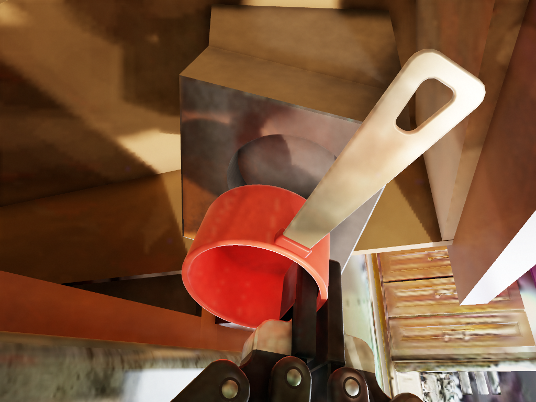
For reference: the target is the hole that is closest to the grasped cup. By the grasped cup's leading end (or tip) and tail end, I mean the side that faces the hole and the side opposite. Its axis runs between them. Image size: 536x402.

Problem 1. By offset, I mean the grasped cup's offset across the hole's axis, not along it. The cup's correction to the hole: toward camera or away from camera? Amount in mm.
Toward camera, 4.6 mm.

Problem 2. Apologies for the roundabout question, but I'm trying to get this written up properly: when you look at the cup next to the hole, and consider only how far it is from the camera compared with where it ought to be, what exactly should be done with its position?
Move it closer to the camera

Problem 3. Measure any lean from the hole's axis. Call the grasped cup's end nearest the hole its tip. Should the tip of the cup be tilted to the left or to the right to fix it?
The tip should be tilted to the right.

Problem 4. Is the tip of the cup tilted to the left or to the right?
The tip is tilted to the left.

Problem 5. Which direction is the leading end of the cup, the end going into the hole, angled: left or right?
left

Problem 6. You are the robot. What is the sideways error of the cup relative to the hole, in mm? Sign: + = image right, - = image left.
-2.9 mm
